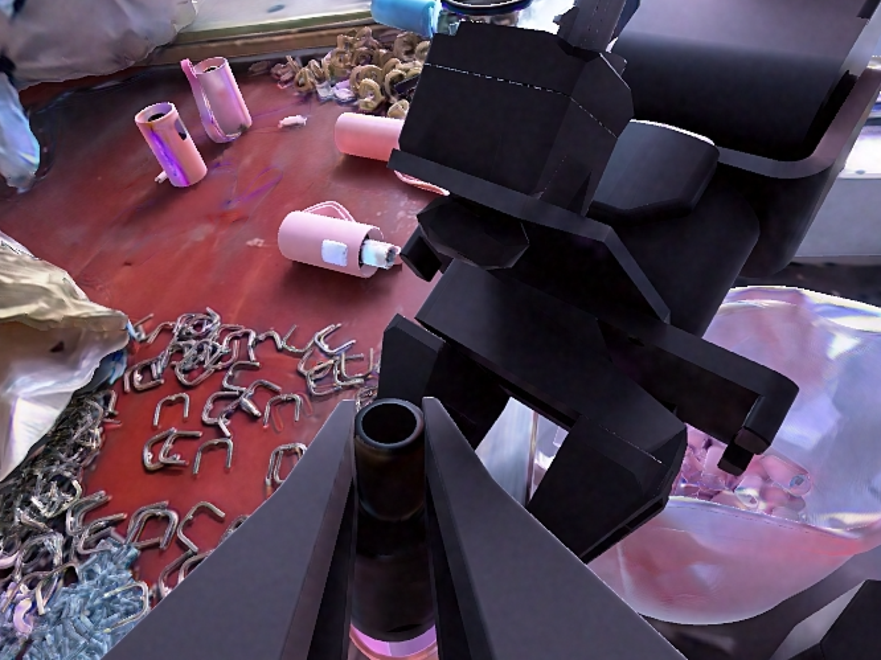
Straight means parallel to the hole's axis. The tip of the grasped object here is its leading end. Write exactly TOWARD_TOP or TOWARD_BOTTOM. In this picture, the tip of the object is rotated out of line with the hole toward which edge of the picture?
TOWARD_BOTTOM
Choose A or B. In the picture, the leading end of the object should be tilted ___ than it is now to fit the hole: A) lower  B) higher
B
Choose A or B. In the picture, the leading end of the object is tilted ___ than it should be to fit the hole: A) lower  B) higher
A
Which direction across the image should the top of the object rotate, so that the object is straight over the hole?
Left
